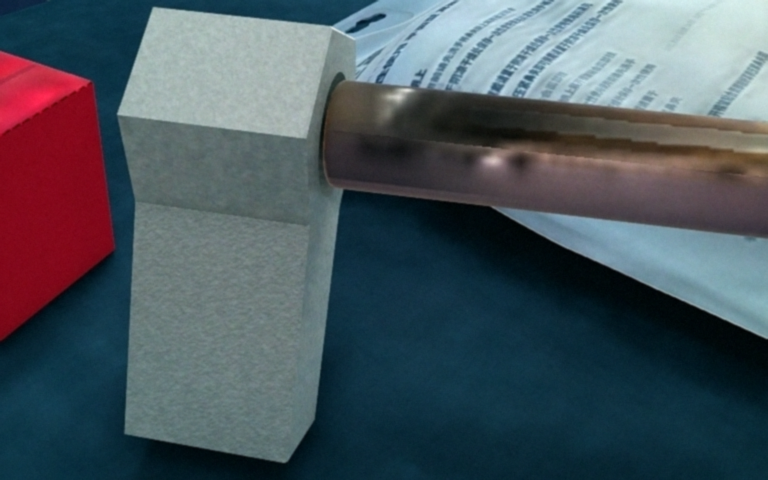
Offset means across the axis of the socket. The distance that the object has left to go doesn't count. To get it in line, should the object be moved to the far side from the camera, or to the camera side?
To the far side from the camera, 2.5 mm.
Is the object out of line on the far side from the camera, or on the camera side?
On the camera side, 2.5 mm.
